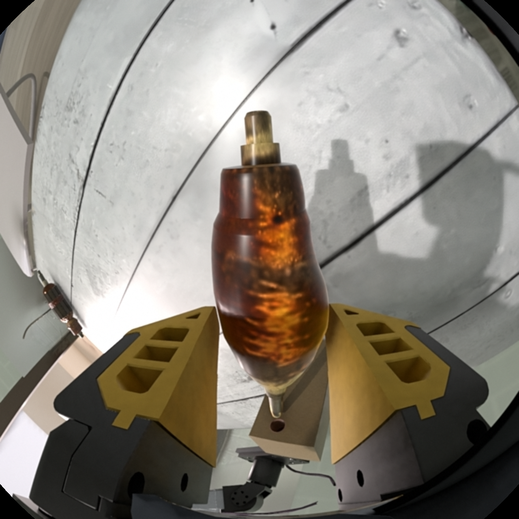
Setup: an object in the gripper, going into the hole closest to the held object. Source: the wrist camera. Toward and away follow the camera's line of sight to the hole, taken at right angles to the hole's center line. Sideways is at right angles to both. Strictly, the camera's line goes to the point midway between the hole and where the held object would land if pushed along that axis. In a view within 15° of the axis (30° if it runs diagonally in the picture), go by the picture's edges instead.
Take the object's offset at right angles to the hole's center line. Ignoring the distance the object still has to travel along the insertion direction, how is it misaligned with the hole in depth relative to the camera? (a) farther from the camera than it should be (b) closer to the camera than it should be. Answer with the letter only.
a
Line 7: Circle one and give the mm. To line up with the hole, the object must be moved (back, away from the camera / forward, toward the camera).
Forward, toward the camera, 7 mm
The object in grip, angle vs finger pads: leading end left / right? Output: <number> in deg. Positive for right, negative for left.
3.3
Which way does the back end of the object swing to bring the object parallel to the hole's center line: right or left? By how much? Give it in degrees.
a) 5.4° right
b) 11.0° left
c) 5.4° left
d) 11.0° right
b
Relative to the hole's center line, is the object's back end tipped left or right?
Right
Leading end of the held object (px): (276, 414)
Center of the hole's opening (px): (277, 425)
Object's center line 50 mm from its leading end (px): (273, 367)
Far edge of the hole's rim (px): (274, 420)
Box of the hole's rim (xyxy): [270, 419, 285, 432]
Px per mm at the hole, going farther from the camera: 1.4
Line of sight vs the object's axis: 26.9°
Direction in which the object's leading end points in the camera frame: [0.09, 0.90, 0.43]
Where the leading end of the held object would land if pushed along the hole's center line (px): (277, 415)
